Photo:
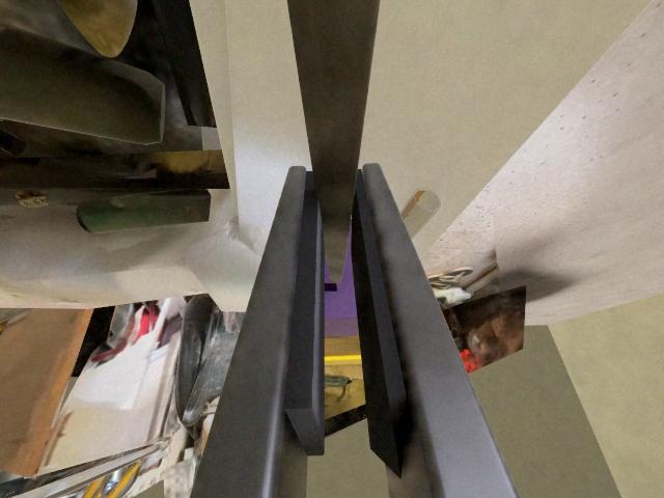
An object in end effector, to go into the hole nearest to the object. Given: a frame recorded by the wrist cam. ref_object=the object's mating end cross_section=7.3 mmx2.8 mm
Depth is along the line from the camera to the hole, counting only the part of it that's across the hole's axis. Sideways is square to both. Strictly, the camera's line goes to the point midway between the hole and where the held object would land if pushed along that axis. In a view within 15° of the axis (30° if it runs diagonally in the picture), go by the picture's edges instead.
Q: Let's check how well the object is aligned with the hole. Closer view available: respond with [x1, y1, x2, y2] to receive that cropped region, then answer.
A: [280, 240, 390, 350]
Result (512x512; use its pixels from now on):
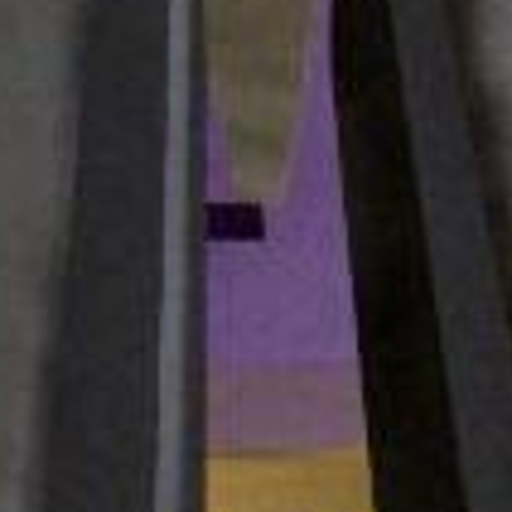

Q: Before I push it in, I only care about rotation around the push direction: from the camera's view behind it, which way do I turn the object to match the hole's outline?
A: Counterclockwise

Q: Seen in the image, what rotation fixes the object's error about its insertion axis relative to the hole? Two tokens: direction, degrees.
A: anticlockwise 11

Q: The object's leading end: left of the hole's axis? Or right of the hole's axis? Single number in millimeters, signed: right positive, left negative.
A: +2

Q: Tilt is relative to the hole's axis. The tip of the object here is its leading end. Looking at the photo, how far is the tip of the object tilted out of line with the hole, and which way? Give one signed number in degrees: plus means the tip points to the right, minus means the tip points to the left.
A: 5°

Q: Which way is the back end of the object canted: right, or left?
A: It's canted left.

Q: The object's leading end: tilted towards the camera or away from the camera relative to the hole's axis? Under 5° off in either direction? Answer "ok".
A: Away

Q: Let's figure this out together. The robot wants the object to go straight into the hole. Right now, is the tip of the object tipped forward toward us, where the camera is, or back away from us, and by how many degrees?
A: Back away from us, 17 degrees.
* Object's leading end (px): (259, 194)
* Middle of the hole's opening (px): (228, 221)
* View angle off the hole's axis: 24°
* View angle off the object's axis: 9°
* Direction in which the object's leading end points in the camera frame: [0.01, 0.28, 0.96]
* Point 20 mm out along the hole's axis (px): (259, 163)
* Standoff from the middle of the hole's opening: 11 mm
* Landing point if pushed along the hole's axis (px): (243, 224)
